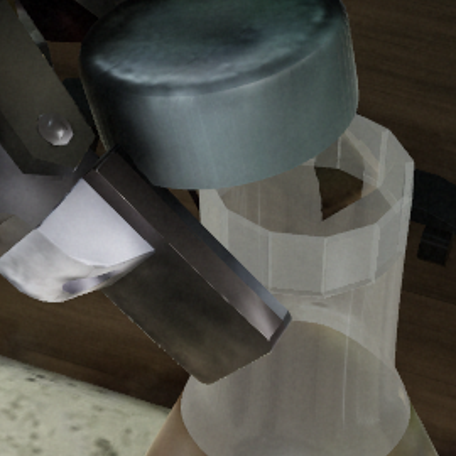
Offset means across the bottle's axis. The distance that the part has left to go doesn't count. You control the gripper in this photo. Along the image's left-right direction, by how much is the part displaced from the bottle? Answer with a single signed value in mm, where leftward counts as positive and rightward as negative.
+12.3 mm

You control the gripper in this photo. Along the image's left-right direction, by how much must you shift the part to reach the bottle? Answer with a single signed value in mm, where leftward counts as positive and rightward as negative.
-12.3 mm

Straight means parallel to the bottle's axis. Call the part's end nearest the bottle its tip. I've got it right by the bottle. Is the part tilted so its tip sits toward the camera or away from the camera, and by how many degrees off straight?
Tip toward the camera, 5.6°

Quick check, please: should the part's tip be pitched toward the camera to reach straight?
No

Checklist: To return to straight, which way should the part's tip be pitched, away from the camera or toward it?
The tip should be pitched 5.6° away from the camera.

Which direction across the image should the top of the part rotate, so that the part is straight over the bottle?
Right

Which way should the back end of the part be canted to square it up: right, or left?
It should be canted right.

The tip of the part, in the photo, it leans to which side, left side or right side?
right

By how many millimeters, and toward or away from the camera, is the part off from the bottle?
3.8 mm away from the camera.
